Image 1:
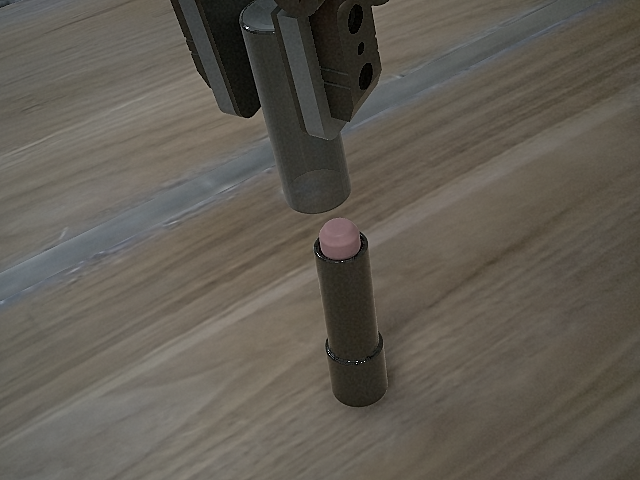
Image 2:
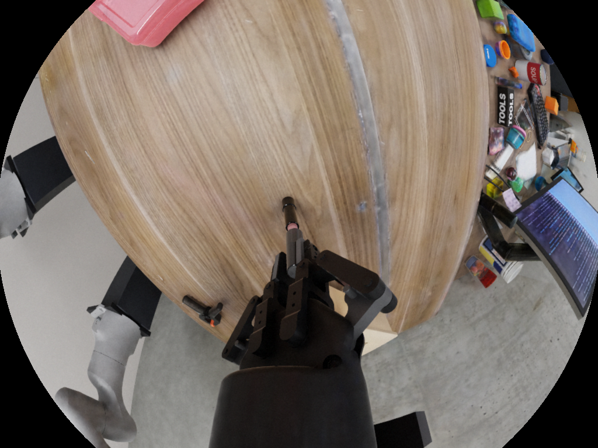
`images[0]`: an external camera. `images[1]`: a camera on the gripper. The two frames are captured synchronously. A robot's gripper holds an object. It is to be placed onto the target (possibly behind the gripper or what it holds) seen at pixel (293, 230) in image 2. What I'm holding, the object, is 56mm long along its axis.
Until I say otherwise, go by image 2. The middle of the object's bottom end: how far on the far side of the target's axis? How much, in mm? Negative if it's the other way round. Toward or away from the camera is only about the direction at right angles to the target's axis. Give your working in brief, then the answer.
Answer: Image 2: leading end at [294, 235], target at [293, 230]
Image 1: leading end at [318, 191], target at [337, 225]
Let g be the gap along the axis, d the offset away from image 2's camera, and s the offset to the right in image 2
s ≈ 0.6 mm
In image 2 it looks 5.0 mm out along the axis: 0.6 g + 0.8 d = 5.0
In image 1 it looks -4.1 mm across the axis (right is positive): 0.93 d - 0.36 s = -4.1
Solving: g = 13.9 mm, d = -4.2 mm
So: -4.2
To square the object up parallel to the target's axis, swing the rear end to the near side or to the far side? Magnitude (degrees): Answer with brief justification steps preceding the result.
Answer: If it were straight, the object would be seen about 38° from end-on
It's seen about 34° from end-on
Its rear end leans 38 - 34 = 4° to the near side, so its leading end points to the far side
So: far side, 4°
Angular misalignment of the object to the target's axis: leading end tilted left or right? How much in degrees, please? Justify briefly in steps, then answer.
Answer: Leading end at [294, 235]
10 mm back along its center line: [294, 240]
If it were straight, that would be at [295, 241]
The difference has a component of 0.5 px left
At about 0.97 px/mm, that's 0.5 / 0.97 = 0.5 mm
Its rear end leans asin(0.5 / 10) = 3° that way, so its leading end points right
So: right, 3°
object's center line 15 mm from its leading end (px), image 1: [308, 148]
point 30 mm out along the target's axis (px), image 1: [325, 137]
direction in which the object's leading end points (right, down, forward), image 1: [0.17, 0.70, 0.69]
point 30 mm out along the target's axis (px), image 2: [296, 248]
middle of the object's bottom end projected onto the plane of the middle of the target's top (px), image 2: [293, 227]
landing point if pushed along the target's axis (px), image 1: [323, 229]
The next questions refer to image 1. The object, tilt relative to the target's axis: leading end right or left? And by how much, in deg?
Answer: right, 3°
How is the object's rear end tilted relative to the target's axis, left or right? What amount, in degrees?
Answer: left, 3°
